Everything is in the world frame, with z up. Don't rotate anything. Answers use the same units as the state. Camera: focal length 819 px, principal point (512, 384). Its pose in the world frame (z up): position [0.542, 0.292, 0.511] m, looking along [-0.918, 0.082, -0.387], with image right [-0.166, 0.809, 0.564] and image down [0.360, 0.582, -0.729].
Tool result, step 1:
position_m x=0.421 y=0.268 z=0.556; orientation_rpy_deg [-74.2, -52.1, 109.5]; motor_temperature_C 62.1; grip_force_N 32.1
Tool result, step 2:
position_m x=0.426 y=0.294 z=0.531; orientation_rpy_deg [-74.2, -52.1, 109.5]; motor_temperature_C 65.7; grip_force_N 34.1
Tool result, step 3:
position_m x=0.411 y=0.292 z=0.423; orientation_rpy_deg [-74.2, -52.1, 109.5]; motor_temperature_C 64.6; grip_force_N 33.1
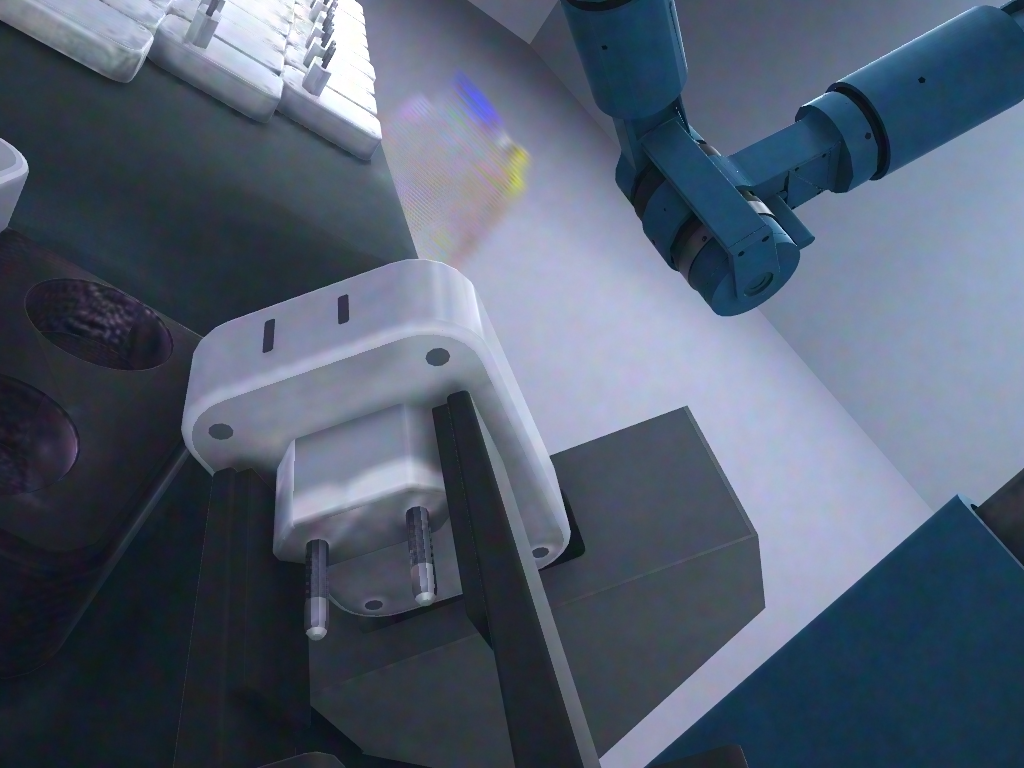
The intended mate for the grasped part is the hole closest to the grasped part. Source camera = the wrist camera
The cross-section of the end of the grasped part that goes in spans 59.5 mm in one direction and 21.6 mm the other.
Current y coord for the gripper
0.292
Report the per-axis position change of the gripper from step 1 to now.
x=-0.010 y=0.024 z=-0.133
